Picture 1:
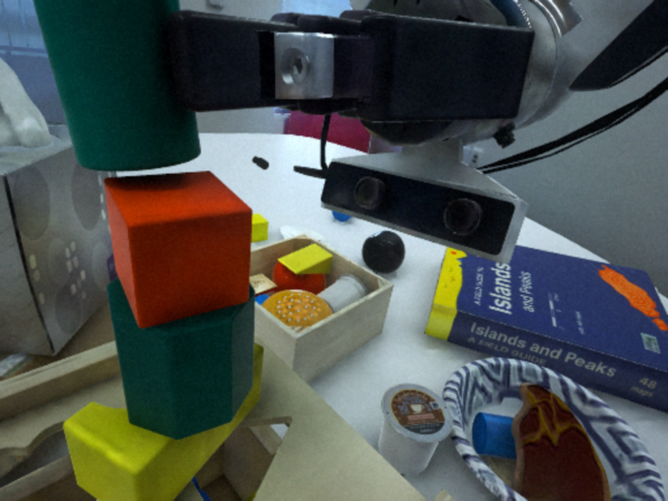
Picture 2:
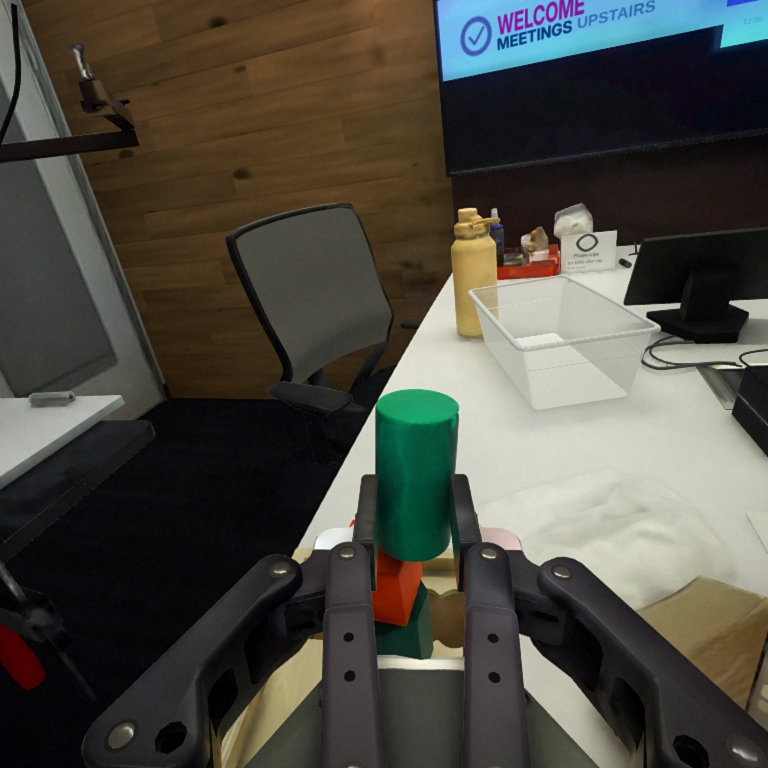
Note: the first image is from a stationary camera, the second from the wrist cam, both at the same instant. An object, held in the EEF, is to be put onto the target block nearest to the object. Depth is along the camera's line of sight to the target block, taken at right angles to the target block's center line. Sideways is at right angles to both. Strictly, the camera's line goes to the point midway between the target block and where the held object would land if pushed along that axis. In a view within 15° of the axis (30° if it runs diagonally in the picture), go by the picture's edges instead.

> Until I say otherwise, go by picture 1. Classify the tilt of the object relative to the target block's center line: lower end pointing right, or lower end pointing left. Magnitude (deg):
7° right
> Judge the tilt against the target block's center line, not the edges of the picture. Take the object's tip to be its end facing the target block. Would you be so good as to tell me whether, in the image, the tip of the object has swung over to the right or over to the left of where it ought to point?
It has swung 7° over to the right.
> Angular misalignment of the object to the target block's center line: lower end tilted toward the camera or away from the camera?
toward
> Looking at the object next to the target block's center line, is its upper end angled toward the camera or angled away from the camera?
away
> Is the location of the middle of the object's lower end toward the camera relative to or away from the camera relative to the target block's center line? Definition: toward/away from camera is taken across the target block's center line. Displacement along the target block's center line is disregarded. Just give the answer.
away
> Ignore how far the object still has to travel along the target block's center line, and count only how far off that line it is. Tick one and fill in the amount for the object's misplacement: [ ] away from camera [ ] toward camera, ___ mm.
Away from camera, 15 mm
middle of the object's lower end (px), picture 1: (143, 158)
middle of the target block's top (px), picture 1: (176, 191)
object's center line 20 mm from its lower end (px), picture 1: (126, 79)
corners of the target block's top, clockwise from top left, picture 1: (101, 175), (210, 169), (254, 208), (127, 223)
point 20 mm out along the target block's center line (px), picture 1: (172, 109)
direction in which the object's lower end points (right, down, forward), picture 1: [0.01, 0.90, 0.43]
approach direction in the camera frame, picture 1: [-0.14, 0.87, 0.47]
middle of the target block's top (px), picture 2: (373, 544)
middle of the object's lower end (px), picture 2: (412, 536)
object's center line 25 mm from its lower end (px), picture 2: (414, 485)
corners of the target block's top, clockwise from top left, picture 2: (352, 517), (416, 524), (398, 576), (327, 566)
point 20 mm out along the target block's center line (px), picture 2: (365, 507)
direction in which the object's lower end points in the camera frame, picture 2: [0.00, 0.92, 0.38]
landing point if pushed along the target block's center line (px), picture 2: (413, 542)
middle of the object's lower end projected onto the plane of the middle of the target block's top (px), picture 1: (144, 171)
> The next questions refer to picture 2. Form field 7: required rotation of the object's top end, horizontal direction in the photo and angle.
Left, 9°
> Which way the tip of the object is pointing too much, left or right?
It points too much to the left.
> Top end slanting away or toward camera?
away
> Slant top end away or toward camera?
toward
